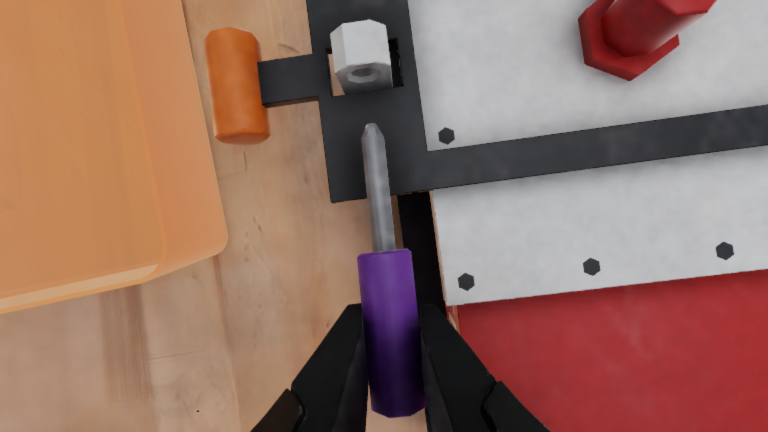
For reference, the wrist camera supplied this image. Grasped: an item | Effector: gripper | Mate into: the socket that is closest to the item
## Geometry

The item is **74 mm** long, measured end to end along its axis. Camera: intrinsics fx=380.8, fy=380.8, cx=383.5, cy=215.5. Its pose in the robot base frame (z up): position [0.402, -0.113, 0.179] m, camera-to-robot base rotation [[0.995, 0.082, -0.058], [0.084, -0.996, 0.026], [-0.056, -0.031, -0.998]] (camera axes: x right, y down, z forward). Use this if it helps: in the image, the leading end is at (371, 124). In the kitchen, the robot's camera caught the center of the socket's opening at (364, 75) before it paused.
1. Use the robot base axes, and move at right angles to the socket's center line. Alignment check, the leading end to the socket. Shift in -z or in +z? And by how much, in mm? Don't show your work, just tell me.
8 mm -z
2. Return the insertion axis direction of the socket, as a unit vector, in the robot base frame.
[-0.21, 0.98, 0.01]
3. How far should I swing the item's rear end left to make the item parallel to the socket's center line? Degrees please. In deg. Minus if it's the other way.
-1
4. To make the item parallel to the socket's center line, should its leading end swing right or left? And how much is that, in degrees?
1 degree left
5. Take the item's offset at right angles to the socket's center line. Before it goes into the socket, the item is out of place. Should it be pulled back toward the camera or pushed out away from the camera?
Pushed out
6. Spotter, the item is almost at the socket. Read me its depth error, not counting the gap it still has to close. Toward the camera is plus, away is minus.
+8 mm
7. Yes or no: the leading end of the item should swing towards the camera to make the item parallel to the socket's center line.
Yes
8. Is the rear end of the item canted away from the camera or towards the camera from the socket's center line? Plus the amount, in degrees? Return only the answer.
3 degrees towards
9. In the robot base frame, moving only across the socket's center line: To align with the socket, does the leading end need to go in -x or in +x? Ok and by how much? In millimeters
1 mm -x
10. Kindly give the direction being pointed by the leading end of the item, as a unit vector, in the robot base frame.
[-0.19, 0.98, -0.04]
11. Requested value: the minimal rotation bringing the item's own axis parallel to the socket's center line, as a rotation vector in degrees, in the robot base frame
[3, 1, 1]
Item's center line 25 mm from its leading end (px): (380, 216)
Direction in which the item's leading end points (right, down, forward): [-0.10, -0.99, 0.07]
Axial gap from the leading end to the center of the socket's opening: 17 mm
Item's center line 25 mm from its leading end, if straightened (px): (383, 216)
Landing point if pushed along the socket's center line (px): (363, 63)
